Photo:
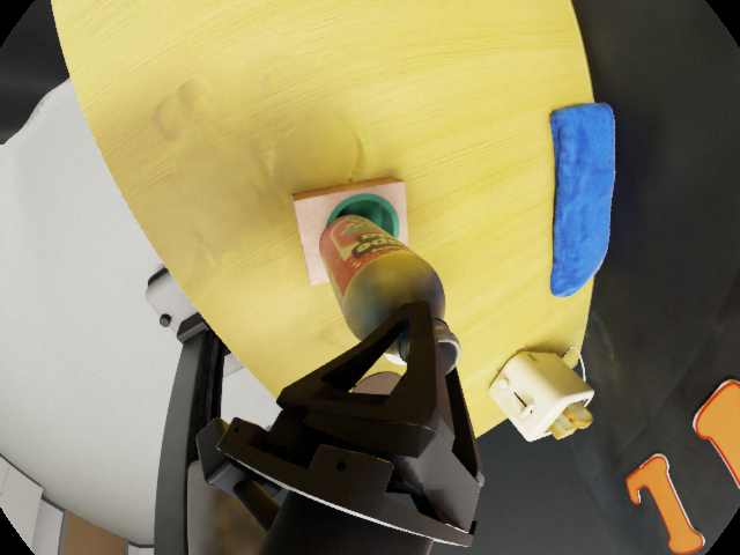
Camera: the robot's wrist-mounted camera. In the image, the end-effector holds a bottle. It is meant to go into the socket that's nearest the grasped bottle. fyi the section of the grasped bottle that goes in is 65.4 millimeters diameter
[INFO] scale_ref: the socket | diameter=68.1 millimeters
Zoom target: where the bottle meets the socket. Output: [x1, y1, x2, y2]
[240, 150, 450, 360]
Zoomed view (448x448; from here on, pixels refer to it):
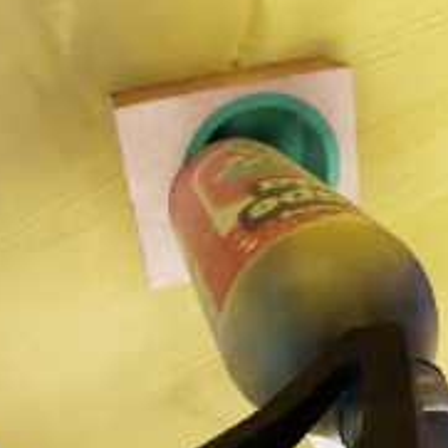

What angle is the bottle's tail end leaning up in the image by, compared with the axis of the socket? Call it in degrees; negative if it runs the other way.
5

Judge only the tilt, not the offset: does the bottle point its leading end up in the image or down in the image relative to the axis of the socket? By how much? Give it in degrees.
Down, 5°

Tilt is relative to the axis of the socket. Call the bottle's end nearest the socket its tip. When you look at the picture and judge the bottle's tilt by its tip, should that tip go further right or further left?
The tip should go further left.

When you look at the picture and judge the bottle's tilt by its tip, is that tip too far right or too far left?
The tip is too far right.

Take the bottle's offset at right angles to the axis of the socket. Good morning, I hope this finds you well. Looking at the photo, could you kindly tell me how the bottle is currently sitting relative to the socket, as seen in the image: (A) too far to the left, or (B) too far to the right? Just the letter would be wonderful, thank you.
A

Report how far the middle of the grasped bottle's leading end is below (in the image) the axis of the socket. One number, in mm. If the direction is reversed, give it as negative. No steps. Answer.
11.5

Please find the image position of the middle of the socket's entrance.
(263, 174)

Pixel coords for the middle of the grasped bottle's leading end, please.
(235, 203)

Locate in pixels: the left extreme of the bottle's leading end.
(168, 211)

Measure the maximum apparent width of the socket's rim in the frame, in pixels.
139 px

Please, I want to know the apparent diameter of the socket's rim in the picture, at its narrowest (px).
125 px

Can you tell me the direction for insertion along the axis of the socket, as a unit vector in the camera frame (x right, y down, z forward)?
[-0.32, -0.44, 0.84]

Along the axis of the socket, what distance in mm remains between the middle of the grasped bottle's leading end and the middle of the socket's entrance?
Can't tell exactly at this size: about 0 to 19 mm. A closer look would help.

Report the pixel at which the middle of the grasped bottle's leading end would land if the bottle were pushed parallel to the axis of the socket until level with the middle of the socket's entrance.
(232, 199)

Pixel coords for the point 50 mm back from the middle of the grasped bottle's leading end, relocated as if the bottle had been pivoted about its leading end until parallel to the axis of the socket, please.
(266, 246)
